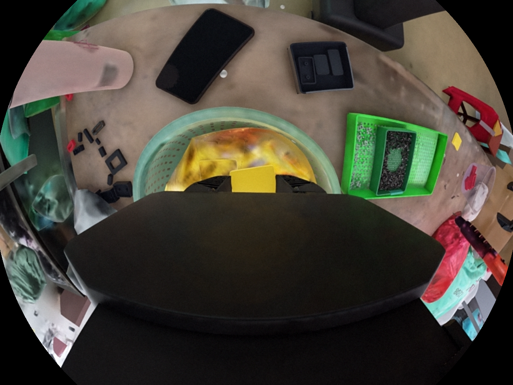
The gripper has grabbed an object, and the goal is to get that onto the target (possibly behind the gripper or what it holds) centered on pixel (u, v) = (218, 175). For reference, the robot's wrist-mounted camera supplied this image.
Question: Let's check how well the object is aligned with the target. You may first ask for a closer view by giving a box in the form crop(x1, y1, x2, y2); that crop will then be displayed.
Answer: crop(180, 90, 340, 250)
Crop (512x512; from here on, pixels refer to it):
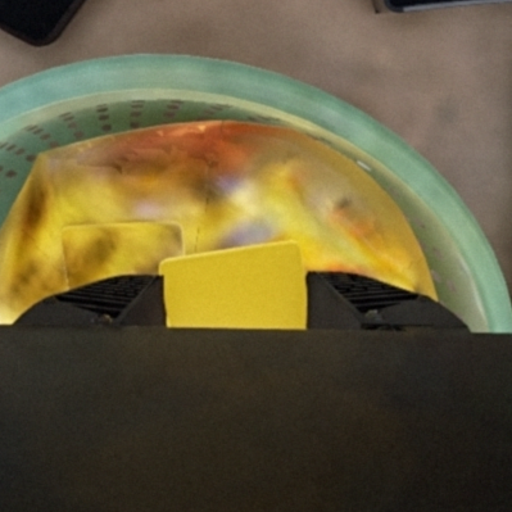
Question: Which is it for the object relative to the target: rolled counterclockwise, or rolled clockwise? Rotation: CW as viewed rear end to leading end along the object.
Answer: Counterclockwise
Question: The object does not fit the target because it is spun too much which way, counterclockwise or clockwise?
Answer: counterclockwise
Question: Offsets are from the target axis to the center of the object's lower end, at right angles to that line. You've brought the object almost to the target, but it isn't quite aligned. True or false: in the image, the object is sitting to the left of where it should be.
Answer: False
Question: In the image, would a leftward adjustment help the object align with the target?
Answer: Yes
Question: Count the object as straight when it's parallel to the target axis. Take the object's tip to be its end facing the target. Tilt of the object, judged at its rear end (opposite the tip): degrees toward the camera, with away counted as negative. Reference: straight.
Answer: 14°
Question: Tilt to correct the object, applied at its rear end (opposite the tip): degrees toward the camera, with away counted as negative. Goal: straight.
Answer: -14°
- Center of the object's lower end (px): (237, 302)
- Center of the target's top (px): (123, 275)
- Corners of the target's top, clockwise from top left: (58, 232), (180, 226), (187, 317), (72, 319)
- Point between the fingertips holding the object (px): (234, 310)
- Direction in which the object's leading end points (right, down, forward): [0.00, -0.25, 0.97]
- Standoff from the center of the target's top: 19.1 mm
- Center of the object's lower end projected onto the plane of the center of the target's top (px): (237, 276)
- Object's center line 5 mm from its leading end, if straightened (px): (237, 310)
